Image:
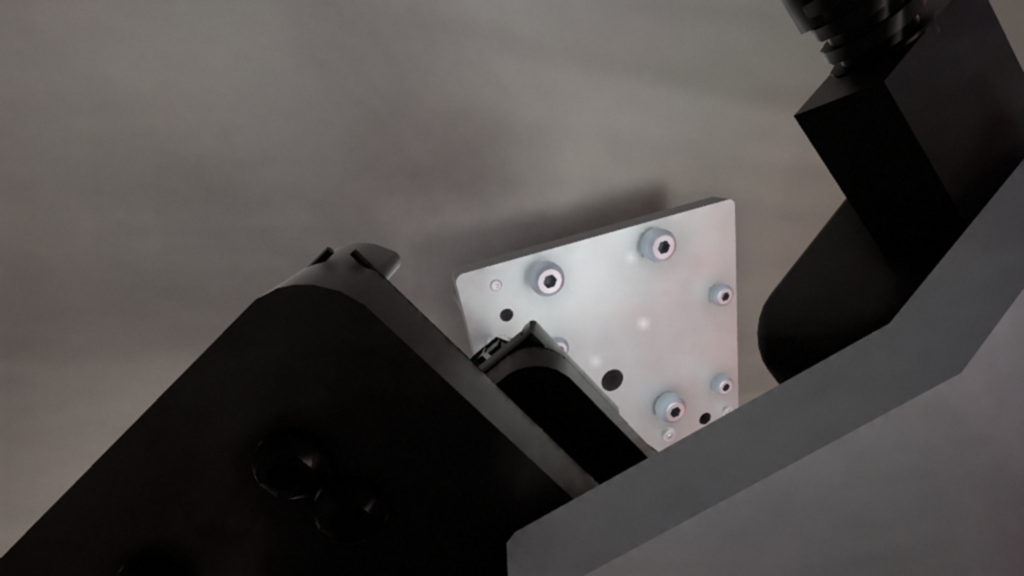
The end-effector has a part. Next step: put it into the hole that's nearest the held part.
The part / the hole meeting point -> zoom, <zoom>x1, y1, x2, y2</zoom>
<zoom>440, 290, 540, 390</zoom>
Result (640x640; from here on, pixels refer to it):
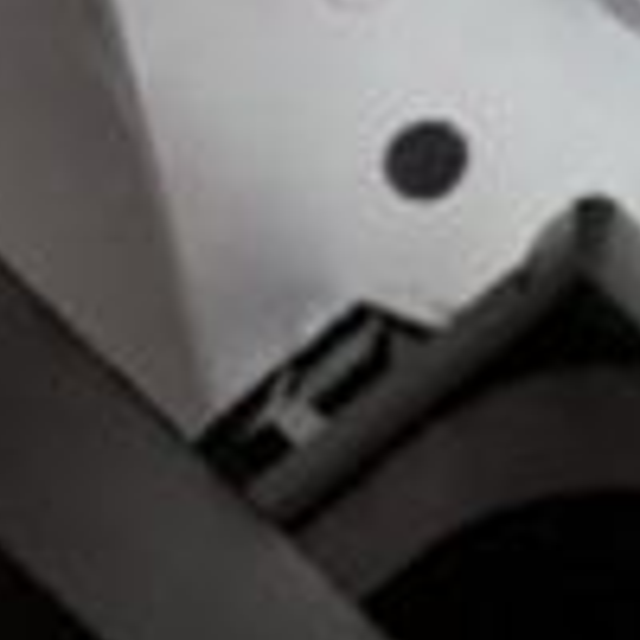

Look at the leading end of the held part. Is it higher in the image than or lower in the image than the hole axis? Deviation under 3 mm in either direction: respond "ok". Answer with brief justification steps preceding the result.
Leading end at (334, 321), hole at (426, 160)
Gap along the axis ≈ 1.3 mm
Pushed straight in, it lands at (328, 312)
Its miss has a component of 140.0 px down in the image
Scale that way ≈ 16.27 px/mm
Offset = 140.0 / 16.27 = 8.6 mm
Final answer: lower
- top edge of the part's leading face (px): (332, 289)
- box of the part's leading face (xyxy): [301, 289, 366, 352]
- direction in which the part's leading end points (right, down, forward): [-0.18, -0.15, 0.97]
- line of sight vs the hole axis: 27 degrees
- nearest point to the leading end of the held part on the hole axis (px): (432, 168)
